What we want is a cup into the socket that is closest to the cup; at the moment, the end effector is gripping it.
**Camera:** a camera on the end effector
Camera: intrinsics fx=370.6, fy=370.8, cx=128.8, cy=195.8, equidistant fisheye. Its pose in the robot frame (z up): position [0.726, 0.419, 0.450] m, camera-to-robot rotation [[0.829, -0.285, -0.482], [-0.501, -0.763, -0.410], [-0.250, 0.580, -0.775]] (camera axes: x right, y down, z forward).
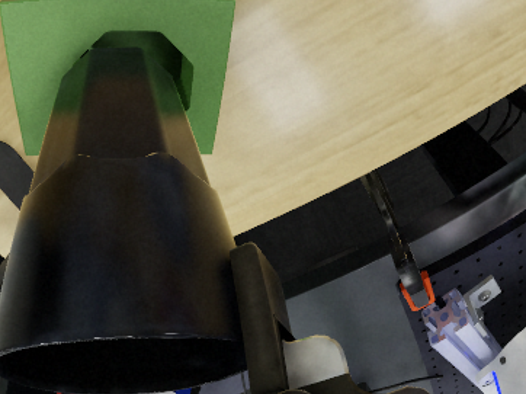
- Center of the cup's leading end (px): x=116, y=92
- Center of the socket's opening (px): x=132, y=87
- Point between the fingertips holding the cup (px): x=129, y=281
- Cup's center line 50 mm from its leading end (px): x=119, y=166
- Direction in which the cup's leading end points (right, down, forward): [-0.05, -0.78, 0.63]
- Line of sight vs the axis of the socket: 27°
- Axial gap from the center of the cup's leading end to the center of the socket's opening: 4.5 mm
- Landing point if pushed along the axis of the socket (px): x=116, y=88
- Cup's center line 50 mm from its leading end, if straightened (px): x=114, y=155

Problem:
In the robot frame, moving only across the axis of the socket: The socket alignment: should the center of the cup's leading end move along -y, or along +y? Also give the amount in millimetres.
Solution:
-y, 3.2 mm

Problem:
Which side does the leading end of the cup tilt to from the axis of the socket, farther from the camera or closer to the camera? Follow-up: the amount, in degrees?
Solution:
Closer, 7°

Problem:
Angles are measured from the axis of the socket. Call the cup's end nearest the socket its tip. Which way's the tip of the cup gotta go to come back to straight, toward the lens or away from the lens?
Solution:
Away

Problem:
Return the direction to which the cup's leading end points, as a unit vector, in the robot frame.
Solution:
[-0.12, 0.36, -0.93]

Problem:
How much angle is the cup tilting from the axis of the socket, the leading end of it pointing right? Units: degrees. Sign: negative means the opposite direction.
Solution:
-2

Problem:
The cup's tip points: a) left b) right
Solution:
a

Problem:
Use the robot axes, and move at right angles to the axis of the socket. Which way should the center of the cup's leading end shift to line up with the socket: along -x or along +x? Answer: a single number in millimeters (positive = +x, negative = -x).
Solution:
7.0

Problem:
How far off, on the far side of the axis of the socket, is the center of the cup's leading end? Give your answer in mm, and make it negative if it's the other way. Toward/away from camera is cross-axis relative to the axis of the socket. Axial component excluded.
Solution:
0.9
